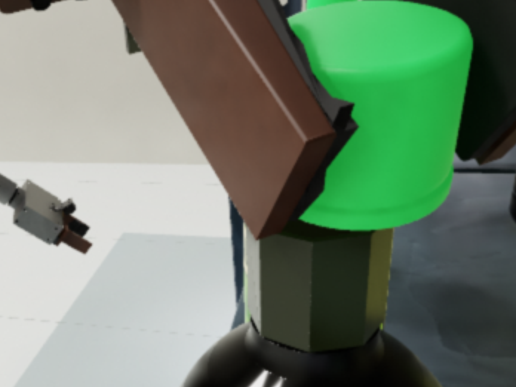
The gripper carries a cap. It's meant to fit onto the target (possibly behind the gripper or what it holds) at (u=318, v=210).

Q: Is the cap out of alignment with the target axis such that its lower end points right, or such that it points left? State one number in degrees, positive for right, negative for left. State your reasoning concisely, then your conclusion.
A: Lower end at [352, 177]
20 mm back along its center line: [363, 64]
If it were straight, that would be at [360, 55]
The difference has a component of 3.0 px right
At about 6.94 px/mm, that's 3.0 / 6.94 = 0.4 mm
Its back end leans asin(0.4 / 20) = 1° that way, so its lower end points left
=> -1
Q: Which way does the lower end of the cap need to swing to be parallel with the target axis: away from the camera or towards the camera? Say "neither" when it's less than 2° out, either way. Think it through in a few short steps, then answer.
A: If it were straight, the cap would be seen about 69° from end-on
It's seen about 58° from end-on
Its back end leans 69 - 58 = 11° towards the camera, so its lower end points away from the camera
=> towards
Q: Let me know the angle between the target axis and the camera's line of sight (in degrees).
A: 66°
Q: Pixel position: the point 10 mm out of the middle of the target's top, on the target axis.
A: [320, 155]
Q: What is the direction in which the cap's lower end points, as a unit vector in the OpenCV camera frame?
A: [0.13, 0.77, 0.63]
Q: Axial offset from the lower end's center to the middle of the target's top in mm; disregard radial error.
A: 5.9 mm
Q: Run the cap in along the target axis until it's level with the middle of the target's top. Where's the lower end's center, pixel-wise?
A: [350, 209]
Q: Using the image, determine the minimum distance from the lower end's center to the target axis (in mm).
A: 5.3 mm
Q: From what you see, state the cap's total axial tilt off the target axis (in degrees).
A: 12°
